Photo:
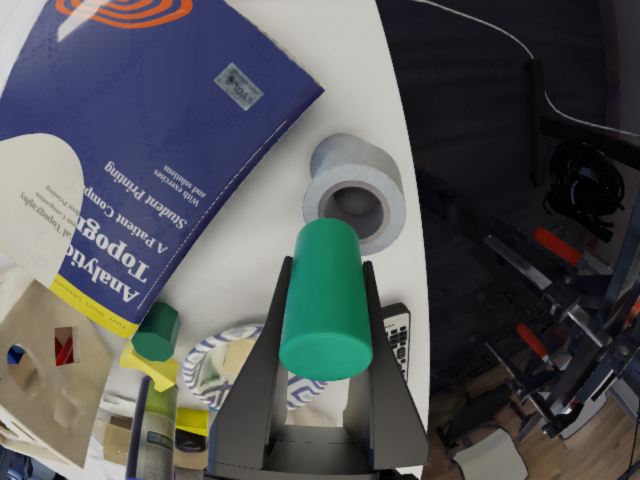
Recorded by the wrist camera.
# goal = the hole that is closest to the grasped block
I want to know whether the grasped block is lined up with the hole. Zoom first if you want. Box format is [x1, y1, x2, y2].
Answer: [150, 100, 470, 420]
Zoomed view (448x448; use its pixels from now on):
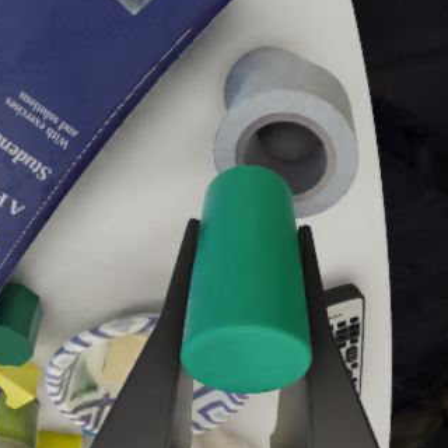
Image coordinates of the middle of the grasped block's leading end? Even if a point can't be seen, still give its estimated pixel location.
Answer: (248, 201)
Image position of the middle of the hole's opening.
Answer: (285, 160)
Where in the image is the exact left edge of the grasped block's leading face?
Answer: (204, 195)
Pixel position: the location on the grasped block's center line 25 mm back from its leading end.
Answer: (248, 254)
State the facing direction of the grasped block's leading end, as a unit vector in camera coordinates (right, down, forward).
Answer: [0.02, -0.57, 0.82]
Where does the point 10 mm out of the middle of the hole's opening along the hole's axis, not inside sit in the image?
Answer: (282, 174)
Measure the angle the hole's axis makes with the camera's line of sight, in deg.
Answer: 29
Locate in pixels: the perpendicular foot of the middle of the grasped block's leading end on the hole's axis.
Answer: (279, 193)
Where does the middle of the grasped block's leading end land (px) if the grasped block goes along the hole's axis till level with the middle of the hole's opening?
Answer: (258, 168)
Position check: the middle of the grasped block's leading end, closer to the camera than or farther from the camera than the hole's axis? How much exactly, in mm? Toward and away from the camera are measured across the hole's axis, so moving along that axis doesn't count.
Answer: 6 mm farther
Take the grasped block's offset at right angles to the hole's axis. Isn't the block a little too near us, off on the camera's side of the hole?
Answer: No
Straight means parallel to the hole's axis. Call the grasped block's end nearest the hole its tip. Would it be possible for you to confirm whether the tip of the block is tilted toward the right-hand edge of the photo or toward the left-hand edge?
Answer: It is tilted toward the left-hand edge.
